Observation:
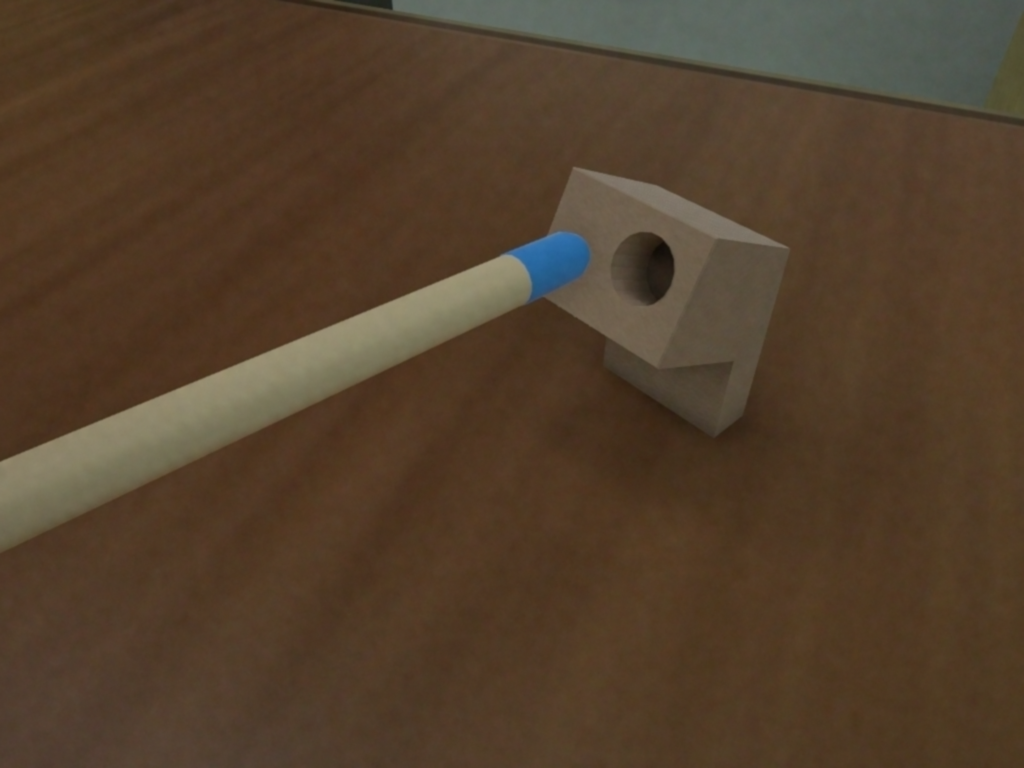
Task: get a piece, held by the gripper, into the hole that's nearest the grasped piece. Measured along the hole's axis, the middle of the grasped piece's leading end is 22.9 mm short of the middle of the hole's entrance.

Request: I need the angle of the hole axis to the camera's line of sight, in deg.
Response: 32 deg
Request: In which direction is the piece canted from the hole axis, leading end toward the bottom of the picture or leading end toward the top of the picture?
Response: up
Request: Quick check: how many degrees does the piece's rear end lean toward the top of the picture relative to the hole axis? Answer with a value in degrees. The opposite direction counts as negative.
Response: -19
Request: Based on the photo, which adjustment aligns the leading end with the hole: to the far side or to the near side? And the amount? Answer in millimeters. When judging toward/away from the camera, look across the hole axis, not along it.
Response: far side, 2.0 mm
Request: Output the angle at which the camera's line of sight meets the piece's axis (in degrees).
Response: 44 deg
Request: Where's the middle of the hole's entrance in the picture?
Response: [641, 269]
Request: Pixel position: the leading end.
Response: [575, 252]
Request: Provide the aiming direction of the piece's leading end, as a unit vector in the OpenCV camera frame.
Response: [0.69, -0.38, 0.62]
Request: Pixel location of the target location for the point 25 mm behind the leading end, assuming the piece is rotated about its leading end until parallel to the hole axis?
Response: [464, 242]
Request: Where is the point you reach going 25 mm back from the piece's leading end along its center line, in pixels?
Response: [459, 303]
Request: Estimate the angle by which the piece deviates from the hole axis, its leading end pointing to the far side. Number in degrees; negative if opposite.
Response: -4
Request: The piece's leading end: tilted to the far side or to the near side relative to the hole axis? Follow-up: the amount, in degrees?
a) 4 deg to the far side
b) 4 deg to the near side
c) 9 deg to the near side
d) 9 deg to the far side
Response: b
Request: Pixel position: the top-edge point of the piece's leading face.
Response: [572, 229]
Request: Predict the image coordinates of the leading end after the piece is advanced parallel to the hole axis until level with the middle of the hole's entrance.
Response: [652, 259]
